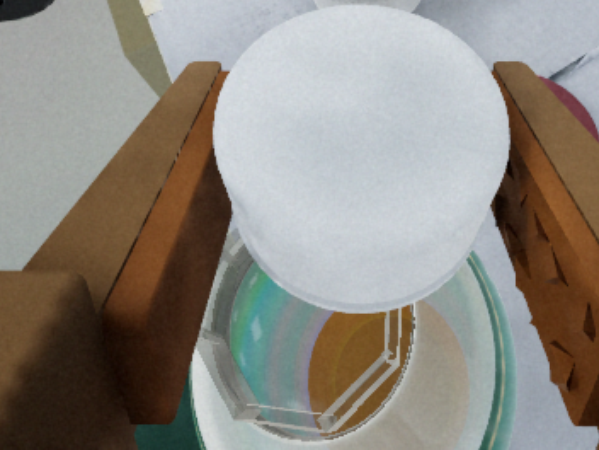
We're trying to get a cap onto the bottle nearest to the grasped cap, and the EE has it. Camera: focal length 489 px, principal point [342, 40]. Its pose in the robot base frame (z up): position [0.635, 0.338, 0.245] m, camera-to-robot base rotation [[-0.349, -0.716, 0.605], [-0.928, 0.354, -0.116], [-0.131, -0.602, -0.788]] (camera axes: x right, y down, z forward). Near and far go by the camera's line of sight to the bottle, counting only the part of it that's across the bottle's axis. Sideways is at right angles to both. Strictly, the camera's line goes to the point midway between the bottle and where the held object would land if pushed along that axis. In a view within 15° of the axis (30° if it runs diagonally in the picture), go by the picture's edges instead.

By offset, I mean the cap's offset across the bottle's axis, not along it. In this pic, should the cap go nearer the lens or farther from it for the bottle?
Nearer
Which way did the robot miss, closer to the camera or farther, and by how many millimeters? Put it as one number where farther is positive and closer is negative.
+7.1 mm
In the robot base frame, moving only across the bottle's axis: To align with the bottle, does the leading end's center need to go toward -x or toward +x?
-x
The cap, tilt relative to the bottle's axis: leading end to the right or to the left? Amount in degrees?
left, 8 degrees
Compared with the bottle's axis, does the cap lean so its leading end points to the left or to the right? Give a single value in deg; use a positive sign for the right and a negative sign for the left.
-8
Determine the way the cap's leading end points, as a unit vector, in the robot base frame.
[-0.02, 0.14, -0.99]
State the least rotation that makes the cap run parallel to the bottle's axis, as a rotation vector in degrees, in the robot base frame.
[-8, -1, 0]
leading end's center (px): [358, 175]
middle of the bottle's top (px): [296, 298]
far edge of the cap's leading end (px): [303, 87]
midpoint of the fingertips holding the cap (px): [356, 108]
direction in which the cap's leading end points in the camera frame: [0.01, 0.66, 0.75]
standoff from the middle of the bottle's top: 4.1 mm
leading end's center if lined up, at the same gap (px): [288, 291]
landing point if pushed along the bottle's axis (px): [361, 188]
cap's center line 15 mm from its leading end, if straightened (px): [342, 117]
